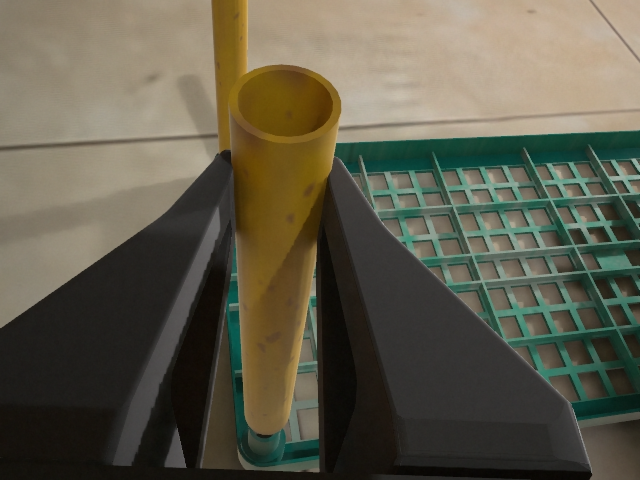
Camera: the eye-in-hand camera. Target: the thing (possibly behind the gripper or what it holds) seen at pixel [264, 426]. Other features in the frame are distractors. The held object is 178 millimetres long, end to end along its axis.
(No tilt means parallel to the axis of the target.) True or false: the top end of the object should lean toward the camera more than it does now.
False
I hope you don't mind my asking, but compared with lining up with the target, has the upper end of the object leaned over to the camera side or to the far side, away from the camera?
Camera side
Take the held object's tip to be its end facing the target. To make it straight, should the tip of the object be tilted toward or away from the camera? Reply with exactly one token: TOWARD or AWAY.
TOWARD
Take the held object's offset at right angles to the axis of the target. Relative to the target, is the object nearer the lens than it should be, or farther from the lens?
Nearer
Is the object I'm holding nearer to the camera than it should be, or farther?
It's nearer than it should be.
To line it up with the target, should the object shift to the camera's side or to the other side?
the other side
